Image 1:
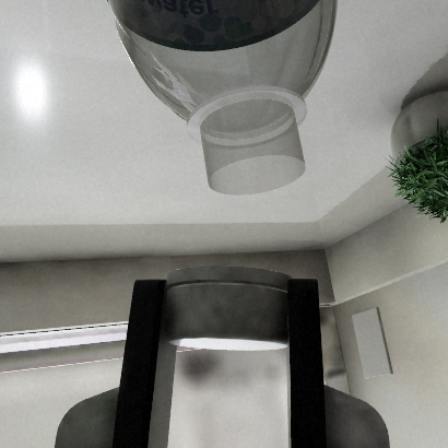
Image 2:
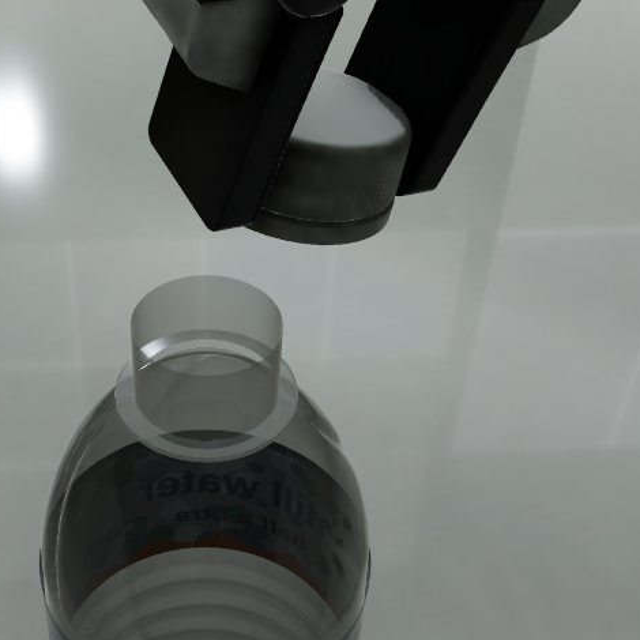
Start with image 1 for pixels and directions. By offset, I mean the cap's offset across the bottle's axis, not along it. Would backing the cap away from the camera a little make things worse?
No
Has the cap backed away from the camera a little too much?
No
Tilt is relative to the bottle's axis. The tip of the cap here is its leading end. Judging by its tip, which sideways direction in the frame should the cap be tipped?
Left
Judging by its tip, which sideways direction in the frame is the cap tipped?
Right
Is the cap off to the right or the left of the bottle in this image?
The left
